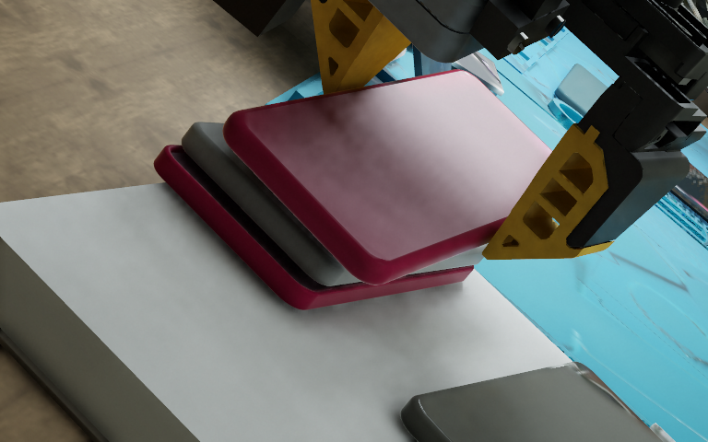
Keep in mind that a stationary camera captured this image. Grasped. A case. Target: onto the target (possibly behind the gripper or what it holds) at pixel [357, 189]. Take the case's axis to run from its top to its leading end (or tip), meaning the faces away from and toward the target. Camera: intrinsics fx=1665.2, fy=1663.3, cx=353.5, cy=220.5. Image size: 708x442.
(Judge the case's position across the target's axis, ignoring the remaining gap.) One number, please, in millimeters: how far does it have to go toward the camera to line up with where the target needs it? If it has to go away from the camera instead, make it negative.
-8.8 mm

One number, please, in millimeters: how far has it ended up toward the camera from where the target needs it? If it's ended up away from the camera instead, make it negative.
+8.8 mm

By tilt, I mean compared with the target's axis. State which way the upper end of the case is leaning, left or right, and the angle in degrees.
Left, 2 degrees

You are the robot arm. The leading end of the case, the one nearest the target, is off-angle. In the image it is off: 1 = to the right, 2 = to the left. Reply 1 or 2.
1

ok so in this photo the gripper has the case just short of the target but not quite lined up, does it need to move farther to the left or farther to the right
farther to the left

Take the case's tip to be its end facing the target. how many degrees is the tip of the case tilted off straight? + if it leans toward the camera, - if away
-11°
